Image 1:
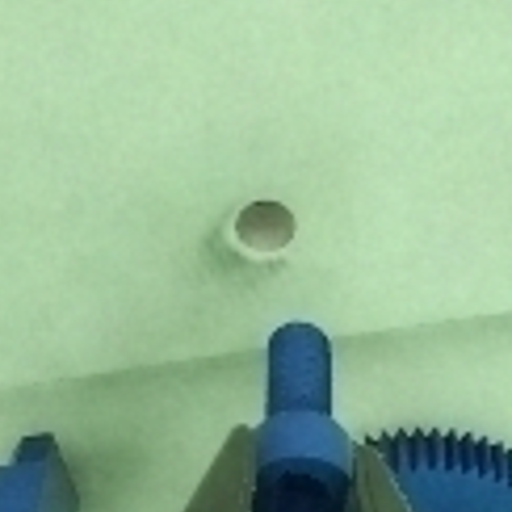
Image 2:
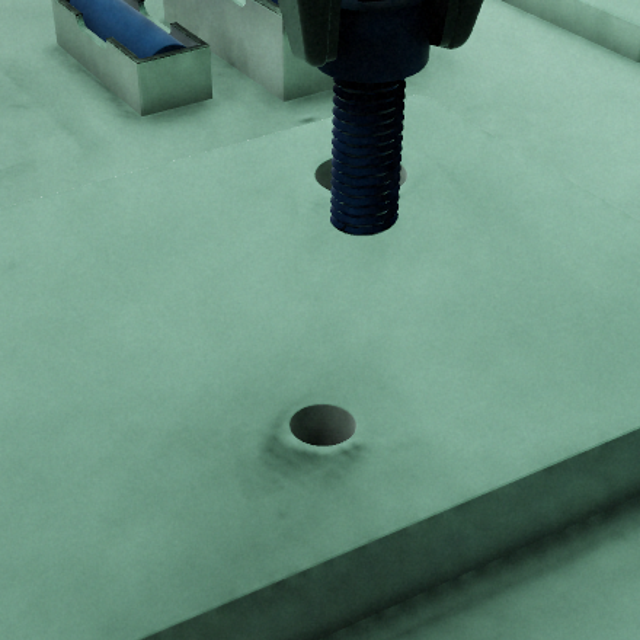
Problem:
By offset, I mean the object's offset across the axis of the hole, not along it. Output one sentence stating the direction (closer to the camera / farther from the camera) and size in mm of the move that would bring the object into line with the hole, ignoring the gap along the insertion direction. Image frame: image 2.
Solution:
Move it 2 mm closer to the camera.

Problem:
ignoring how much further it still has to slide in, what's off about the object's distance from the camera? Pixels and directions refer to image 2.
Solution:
it's too far

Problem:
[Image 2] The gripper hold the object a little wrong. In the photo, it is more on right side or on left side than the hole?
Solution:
Right side

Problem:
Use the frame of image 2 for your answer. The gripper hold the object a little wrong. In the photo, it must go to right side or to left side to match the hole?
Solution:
Left side

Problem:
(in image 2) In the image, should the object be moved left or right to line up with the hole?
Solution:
Left
